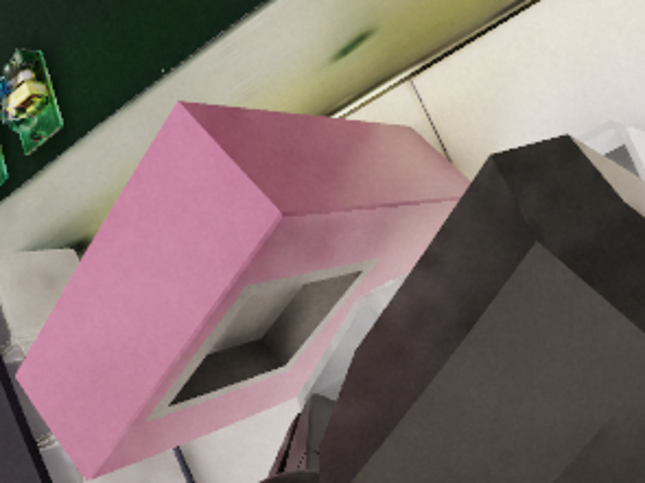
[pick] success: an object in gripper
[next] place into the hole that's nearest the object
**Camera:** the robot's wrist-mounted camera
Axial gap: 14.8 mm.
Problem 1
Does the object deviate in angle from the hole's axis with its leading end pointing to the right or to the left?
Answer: Left

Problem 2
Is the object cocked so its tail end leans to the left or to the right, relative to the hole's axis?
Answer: Right

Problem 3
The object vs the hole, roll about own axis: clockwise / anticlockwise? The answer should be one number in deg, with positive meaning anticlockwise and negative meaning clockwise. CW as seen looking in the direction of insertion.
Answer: +9.9

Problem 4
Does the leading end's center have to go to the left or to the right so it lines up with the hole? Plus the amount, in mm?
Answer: 22.9 mm left

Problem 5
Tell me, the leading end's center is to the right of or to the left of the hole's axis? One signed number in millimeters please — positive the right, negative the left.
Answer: +22.9

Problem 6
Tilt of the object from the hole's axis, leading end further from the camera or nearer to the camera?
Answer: Further

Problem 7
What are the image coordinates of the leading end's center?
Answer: [384, 317]

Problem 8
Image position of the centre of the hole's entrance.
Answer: [270, 336]

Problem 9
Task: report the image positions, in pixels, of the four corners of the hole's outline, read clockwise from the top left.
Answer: [251, 295], [363, 270], [285, 365], [167, 407]

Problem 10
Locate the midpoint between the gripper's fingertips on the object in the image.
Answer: [325, 417]

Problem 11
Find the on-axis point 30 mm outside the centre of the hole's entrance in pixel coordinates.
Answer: [354, 428]

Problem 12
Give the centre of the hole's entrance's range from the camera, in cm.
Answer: 19.3 cm

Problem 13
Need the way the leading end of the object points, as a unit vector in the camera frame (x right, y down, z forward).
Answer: [-0.71, -0.58, 0.41]

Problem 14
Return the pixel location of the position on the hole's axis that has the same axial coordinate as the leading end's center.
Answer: [311, 381]

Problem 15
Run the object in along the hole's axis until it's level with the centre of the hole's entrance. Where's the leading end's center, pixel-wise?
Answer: [343, 275]
